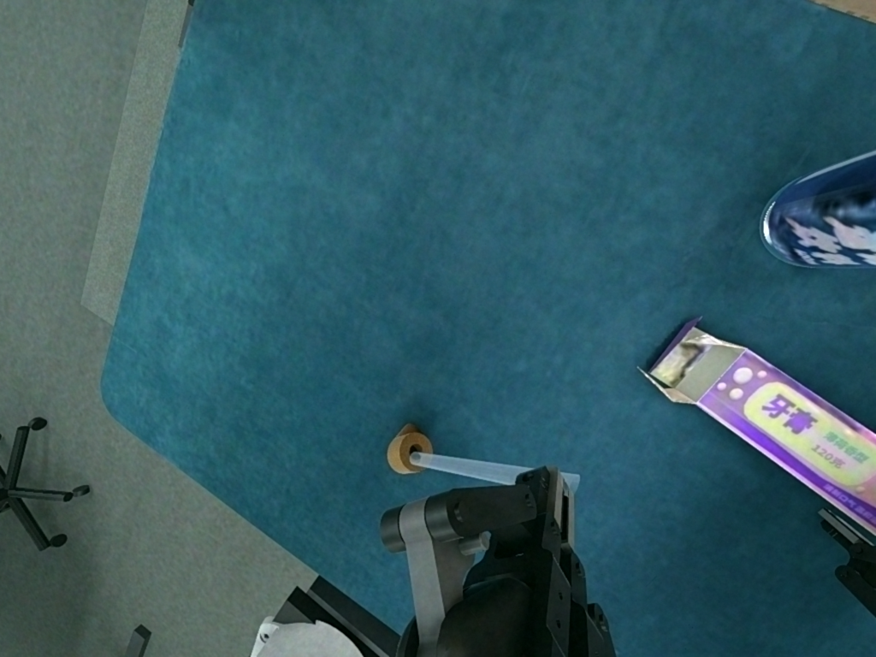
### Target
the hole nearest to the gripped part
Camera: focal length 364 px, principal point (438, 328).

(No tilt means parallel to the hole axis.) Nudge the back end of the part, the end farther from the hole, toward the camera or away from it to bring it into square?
Away from it

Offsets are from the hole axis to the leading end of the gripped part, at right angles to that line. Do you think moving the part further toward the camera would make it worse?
Yes

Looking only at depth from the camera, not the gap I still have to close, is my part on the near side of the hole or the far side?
It's on the near side.

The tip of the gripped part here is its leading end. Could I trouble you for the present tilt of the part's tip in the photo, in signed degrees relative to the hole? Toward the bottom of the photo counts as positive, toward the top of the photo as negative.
-8°

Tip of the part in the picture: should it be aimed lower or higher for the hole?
lower

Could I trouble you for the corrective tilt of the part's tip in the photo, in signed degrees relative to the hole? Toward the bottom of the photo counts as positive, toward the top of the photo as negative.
+8°

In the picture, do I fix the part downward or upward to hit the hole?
Fix it upward in the picture.
